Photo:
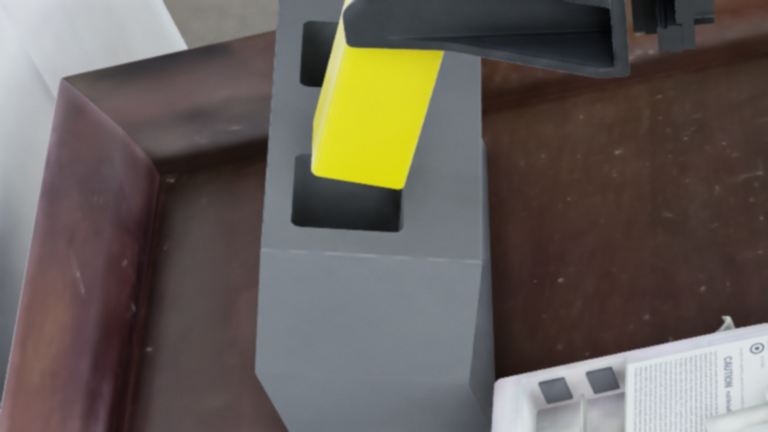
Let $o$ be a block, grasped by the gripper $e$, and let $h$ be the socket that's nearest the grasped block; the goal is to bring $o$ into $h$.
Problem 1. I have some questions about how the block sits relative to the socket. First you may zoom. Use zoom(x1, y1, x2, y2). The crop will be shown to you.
zoom(200, 0, 490, 290)
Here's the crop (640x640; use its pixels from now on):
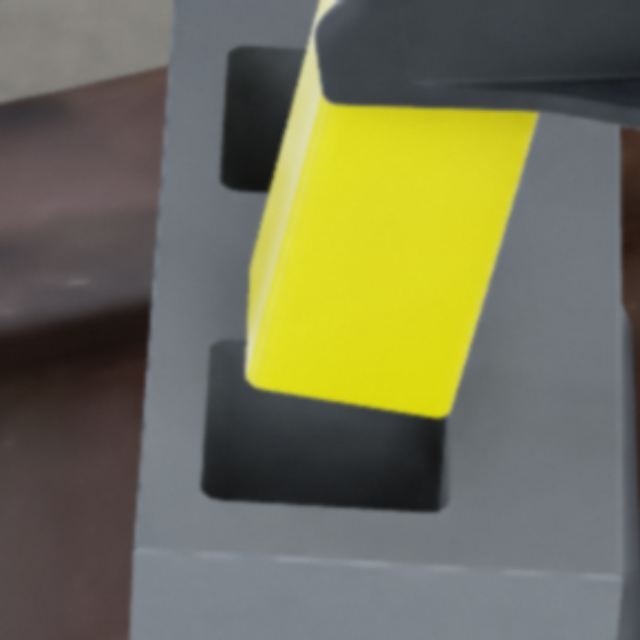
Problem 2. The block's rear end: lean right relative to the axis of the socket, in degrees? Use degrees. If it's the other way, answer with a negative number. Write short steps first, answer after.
Leading end at (348, 341)
30 mm back along its center line: (394, 164)
If it were straight, that would be at (361, 167)
The difference has a component of 33.0 px right
At about 7.69 px/mm, that's 33.0 / 7.69 = 4.3 mm
Its rear end leans asin(4.3 / 30) = 8° that way, so its leading end points left
So: +8
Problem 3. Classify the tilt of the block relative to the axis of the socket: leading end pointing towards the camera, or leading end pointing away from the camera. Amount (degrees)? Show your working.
If it were straight, the block would be seen about 49° from end-on
It's seen about 52° from end-on
Its rear end leans 52 - 49 = 3° away from the camera, so its leading end points towards the camera
So: Towards, 3 deg
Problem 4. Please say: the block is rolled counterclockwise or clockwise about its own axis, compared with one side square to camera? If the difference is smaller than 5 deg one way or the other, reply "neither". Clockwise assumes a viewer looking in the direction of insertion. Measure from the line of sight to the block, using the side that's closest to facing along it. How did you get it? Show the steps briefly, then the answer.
Across its leading end, its midline runs from (246, 324) to (450, 358)
Square to the camera, that would run from (248, 315) to (449, 367)
So it's rolled about 8° counterclockwise
So: Counterclockwise
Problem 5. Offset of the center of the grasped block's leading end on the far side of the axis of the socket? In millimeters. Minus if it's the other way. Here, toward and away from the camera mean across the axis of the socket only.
+0.8
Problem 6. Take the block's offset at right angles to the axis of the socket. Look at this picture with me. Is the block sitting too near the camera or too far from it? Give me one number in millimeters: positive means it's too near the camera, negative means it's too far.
-0.8 mm
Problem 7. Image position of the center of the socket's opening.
(327, 424)
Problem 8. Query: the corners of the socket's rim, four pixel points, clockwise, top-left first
(209, 338), (452, 352), (448, 513), (199, 499)
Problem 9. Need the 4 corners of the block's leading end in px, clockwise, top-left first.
(249, 260), (450, 294), (450, 423), (244, 389)
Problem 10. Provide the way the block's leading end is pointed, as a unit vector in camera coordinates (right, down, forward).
[-0.20, 0.75, 0.63]
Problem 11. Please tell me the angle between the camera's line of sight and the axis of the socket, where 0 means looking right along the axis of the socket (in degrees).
48 deg
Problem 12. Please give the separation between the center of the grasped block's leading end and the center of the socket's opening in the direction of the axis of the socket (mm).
14.4 mm
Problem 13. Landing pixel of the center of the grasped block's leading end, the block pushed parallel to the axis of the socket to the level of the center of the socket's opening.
(342, 421)
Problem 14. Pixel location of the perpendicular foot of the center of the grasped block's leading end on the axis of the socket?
(333, 344)
